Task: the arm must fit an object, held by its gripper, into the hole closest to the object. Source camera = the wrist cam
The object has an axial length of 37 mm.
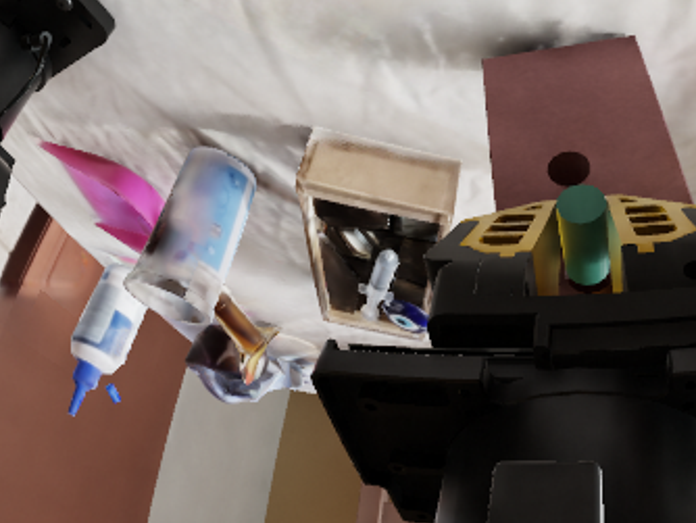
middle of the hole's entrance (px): (589, 271)
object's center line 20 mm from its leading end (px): (584, 234)
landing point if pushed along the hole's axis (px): (588, 272)
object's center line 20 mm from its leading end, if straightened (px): (584, 238)
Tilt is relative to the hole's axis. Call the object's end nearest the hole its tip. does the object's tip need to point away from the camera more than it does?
yes
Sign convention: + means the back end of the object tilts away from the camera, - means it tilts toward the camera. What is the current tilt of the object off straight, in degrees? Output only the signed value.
+4
